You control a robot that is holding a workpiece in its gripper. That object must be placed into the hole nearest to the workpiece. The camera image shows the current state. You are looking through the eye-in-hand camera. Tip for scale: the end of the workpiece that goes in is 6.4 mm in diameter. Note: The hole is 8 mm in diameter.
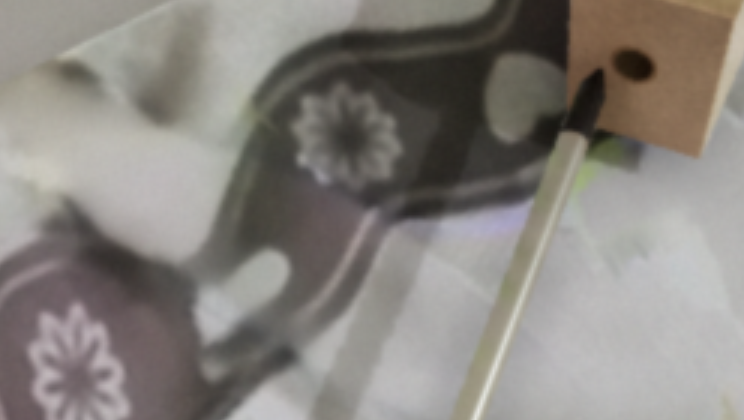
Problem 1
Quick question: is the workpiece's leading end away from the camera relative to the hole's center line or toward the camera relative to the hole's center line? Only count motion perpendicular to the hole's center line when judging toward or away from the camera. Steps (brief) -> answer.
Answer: Leading end at [600, 70], hole at [633, 65]
Gap along the axis ≈ 2.1 mm
Pushed straight in, it lands at [604, 62]
Its miss has a component of 10.0 px away from the camera
Scale that way ≈ 3.46 px/mm
Offset = 10.0 / 3.46 = 2.9 mm
Final answer: Away
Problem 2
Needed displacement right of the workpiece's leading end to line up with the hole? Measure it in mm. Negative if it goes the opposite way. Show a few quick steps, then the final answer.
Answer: Leading end at [600, 70], hole at [633, 65]
Gap along the axis ≈ 2.1 mm
Pushed straight in, it lands at [604, 62]
Its miss has a component of 28.5 px left
Scale that way ≈ 4.99 px/mm
Offset = 28.5 / 4.99 = 5.7 mm
Final answer: 5.7
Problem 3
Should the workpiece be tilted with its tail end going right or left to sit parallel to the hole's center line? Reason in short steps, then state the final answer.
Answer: Leading end at [600, 70]
50 mm back along its center line: [517, 286]
If it were straight, that would be at [504, 282]
The difference has a component of 13.7 px right
At about 5.22 px/mm, that's 13.7 / 5.22 = 2.6 mm
Its tail end leans asin(2.6 / 50) = 3° that way, so its leading end points left
Final answer: Left
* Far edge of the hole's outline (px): [628, 77]
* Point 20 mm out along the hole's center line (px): [596, 148]
